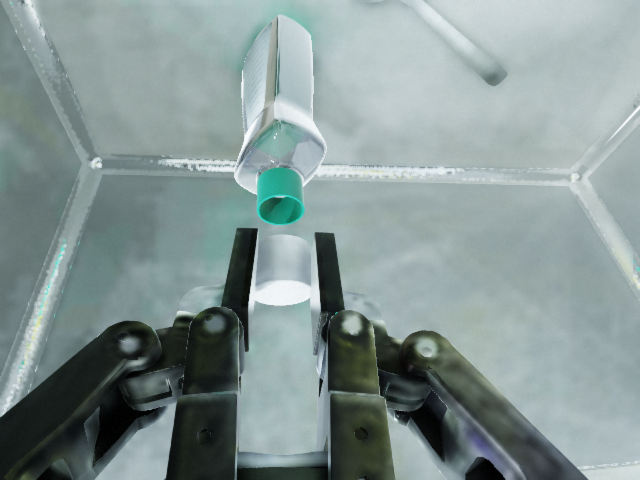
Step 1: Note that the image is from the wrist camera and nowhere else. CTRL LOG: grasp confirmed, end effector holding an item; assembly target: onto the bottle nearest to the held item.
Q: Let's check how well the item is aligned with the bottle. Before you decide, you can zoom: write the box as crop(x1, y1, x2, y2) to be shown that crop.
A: crop(190, 140, 360, 310)
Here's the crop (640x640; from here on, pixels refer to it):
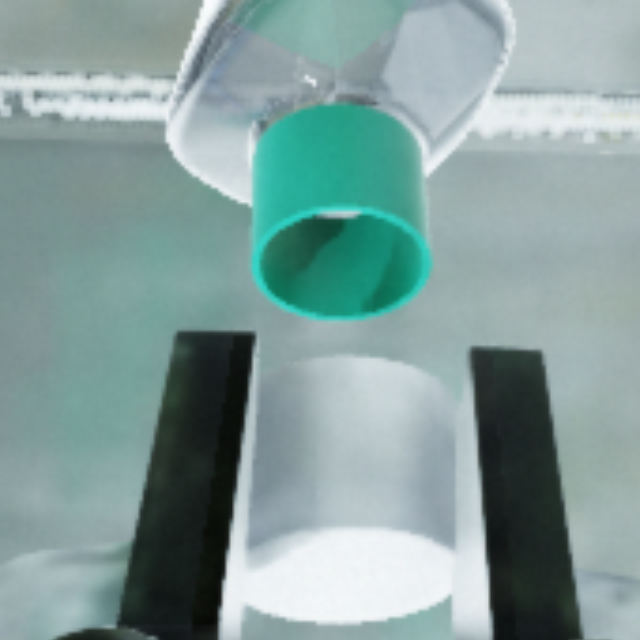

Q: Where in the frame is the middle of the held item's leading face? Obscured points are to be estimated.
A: (344, 415)

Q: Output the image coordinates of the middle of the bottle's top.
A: (342, 266)

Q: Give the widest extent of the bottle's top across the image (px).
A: 179 px

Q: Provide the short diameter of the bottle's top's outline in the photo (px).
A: 114 px

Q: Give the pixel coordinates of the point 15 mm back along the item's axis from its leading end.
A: (346, 550)

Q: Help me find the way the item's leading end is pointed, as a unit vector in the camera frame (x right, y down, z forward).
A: [-0.06, -0.86, 0.51]

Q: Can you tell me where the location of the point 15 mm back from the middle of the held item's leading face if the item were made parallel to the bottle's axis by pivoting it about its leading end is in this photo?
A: (348, 545)

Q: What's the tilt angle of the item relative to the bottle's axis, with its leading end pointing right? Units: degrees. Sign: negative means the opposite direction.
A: 1

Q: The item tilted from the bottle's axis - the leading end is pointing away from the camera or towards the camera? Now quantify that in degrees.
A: Towards, 4°

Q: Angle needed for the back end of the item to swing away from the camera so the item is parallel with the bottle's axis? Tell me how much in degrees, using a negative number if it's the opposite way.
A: -4

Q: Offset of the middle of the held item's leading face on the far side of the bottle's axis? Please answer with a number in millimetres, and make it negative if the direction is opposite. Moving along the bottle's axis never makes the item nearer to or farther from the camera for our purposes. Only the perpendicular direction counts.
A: -2.9

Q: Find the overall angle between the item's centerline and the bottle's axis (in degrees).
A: 4°
